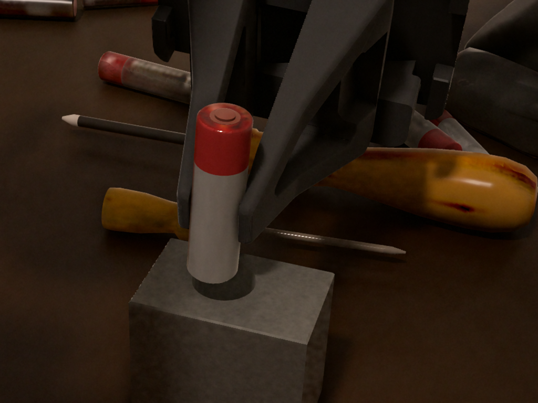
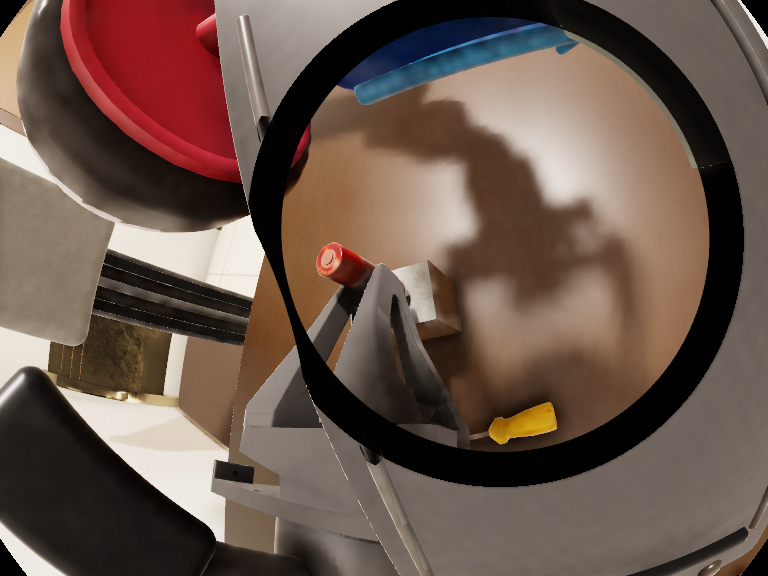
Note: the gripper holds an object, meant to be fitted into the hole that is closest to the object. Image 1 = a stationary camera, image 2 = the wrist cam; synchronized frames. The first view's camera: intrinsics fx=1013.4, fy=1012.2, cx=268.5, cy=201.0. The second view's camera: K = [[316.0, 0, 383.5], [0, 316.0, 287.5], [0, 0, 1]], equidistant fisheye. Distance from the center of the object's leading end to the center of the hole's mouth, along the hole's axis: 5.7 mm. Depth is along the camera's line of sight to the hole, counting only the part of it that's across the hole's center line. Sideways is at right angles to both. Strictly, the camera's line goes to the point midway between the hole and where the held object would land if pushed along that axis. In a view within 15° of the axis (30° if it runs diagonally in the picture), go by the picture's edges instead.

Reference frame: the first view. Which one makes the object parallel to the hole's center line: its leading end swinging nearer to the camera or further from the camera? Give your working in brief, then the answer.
If it were straight, the object would be seen about 53° from end-on
It's seen about 50° from end-on
Its back end leans 53 - 50 = 3° nearer to the camera, so its leading end points further from the camera
So: nearer
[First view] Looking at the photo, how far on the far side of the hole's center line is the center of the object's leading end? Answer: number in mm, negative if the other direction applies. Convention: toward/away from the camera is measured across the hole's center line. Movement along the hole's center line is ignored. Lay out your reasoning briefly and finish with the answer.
The first view: leading end at (212, 268), hole at (223, 280)
The second view: leading end at (393, 292), hole at (394, 301)
Let g be the gap along the axis, d the offset away from the first view's camera, and s the offset to the right in the first view
s ≈ -3.4 mm
In the first view it looks 3.2 mm out along the axis: 0.79 g + 0.62 d = 3.2
In the second view it looks 2.5 mm out along the axis: 0.51 g - 0.69 d + 0.51 s = 2.5
Solving: g = 5.6 mm, d = -2.0 mm
So: -2.0
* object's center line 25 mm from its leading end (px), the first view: (218, 195)
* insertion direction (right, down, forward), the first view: [-0.05, 0.83, 0.55]
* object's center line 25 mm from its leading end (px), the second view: (364, 277)
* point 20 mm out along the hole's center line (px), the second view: (375, 292)
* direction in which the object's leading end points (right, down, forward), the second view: [0.54, 0.27, 0.80]
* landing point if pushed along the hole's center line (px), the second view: (398, 295)
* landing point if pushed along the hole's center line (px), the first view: (211, 284)
